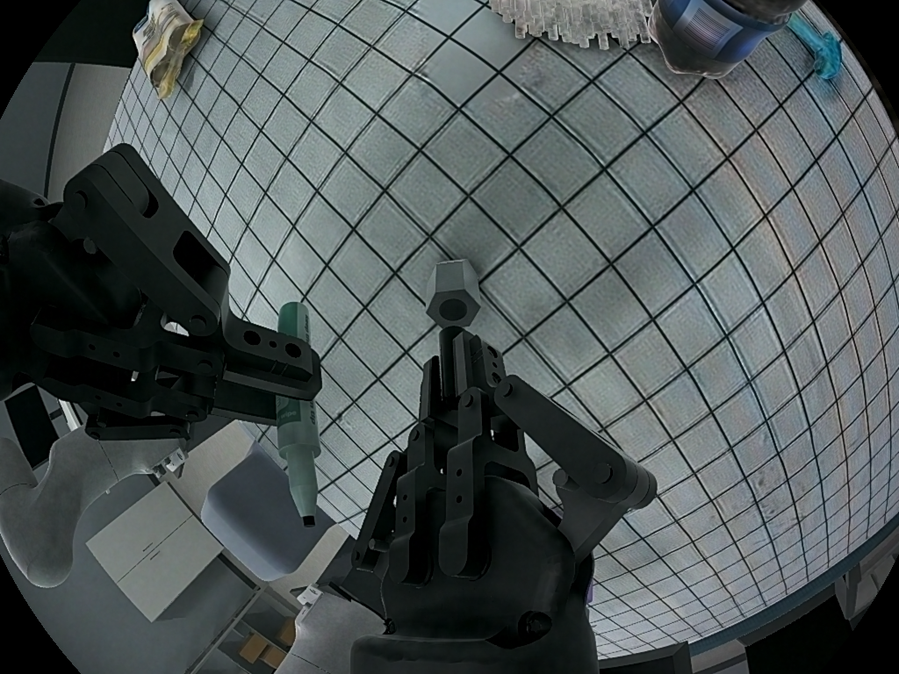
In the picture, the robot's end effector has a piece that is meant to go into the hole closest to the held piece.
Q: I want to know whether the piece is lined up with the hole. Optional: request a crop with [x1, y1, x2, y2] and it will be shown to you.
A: [340, 260, 520, 440]
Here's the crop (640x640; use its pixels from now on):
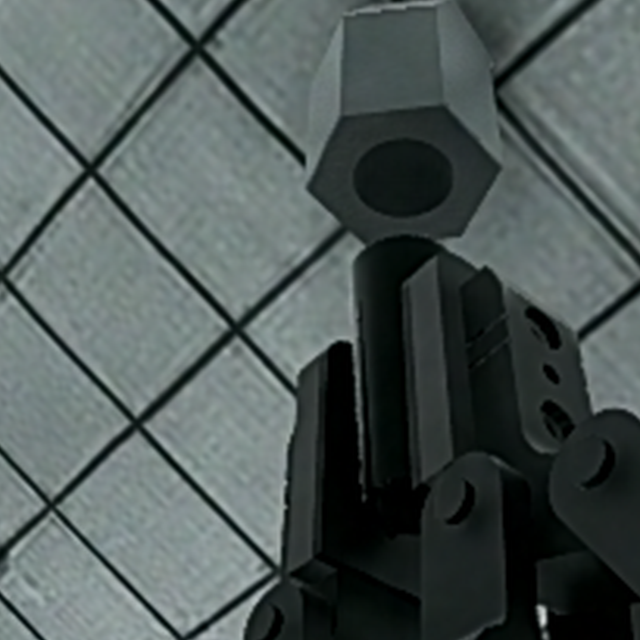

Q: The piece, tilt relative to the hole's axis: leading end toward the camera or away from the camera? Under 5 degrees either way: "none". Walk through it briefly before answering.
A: If it were straight, the piece would be seen about 43° from end-on
It's seen about 44° from end-on
Its tail end leans 44 - 43 = 1° away from the camera, so its leading end points toward the camera
So: none

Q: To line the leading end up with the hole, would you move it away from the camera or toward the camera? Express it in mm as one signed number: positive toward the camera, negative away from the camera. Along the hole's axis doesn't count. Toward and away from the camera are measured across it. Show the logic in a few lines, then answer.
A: Leading end at [403, 273], hole at [403, 179]
Gap along the axis ≈ 24.8 mm
Pushed straight in, it lands at [400, 168]
Its miss has a component of 11.2 px toward the camera
Scale that way ≈ 4.82 px/mm
Offset = 11.2 / 4.82 = 2.3 mm
So: -2.3

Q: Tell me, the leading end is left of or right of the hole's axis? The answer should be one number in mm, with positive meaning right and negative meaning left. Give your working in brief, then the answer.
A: Leading end at [403, 273], hole at [403, 179]
Gap along the axis ≈ 24.8 mm
Pushed straight in, it lands at [400, 168]
Its miss has a component of 2.9 px left
Scale that way ≈ 6.17 px/mm
Offset = 2.9 / 6.17 = 0.5 mm
So: -0.5

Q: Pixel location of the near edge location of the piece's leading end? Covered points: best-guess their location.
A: [402, 232]

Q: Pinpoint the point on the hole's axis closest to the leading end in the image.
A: [407, 284]
